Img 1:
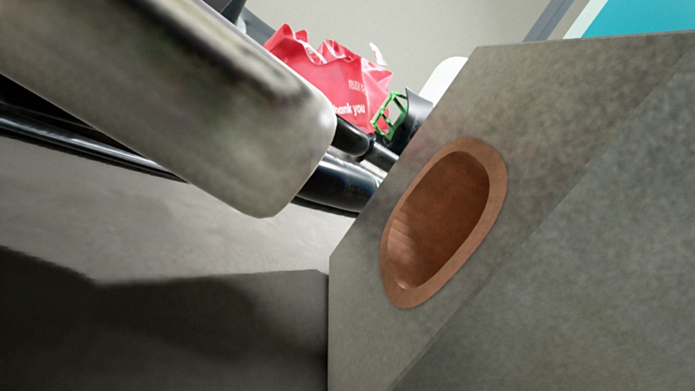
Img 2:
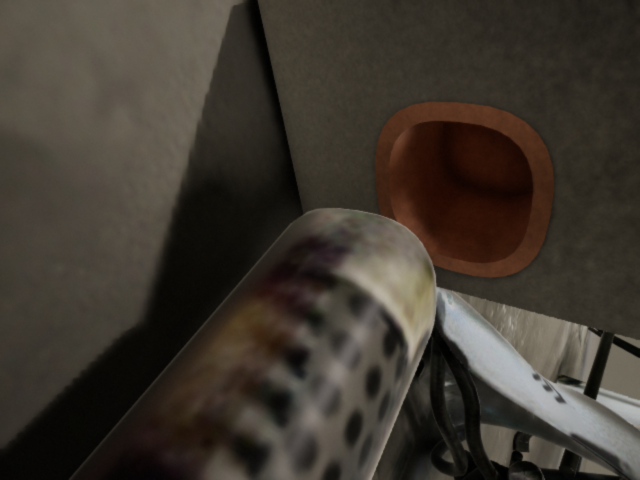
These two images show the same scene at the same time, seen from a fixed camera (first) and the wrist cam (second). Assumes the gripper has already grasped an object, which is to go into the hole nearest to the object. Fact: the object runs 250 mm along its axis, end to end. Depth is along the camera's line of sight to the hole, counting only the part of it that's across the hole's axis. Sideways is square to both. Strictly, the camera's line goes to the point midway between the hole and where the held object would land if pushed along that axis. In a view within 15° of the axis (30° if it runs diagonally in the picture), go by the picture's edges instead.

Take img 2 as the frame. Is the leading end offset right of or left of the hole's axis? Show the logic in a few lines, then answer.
Leading end at (369, 266), hole at (454, 196)
Gap along the axis ≈ 33.2 mm
Pushed straight in, it lands at (433, 191)
Its miss has a component of 19.4 px left
Scale that way ≈ 4.07 px/mm
Offset = 19.4 / 4.07 = 4.8 mm
Answer: left
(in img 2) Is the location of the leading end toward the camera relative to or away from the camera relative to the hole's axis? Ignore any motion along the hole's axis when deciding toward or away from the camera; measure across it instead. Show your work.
Img 2: leading end at (369, 266), hole at (454, 196)
Img 1: leading end at (305, 165), hole at (430, 214)
Let g be the gap along the axis, d the offset away from img 2's camera, and s the offset to the right in img 2
s ≈ -4.8 mm
In img 2 it looks 21.0 mm out along the axis: 0.57 g + 0.82 d + 0.03 s = 21.0
In img 1 it looks 30.6 mm out along the axis: 0.9 g - 0.3 d - 0.32 s = 30.6
Solving: g = 33.2 mm, d = 2.7 mm
Answer: away
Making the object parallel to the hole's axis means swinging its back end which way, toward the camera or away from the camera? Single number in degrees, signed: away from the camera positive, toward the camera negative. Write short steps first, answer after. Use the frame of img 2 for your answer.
Leading end at (369, 266)
30 mm back along its center line: (294, 385)
If it were straight, that would be at (278, 372)
The difference has a component of 0.1 px away from the camera
At about 2.67 px/mm, that's 0.1 / 2.67 = 0.0 mm
Its back end leans asin(0.0 / 30) = 0° that way
Answer: 0
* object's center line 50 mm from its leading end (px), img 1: (92, 22)
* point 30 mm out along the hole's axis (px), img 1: (328, 154)
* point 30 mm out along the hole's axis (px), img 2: (400, 265)
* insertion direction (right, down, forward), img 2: [0.56, -0.53, 0.64]
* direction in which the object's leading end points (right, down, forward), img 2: [0.47, -0.60, 0.65]
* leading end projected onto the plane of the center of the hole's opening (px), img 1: (417, 229)
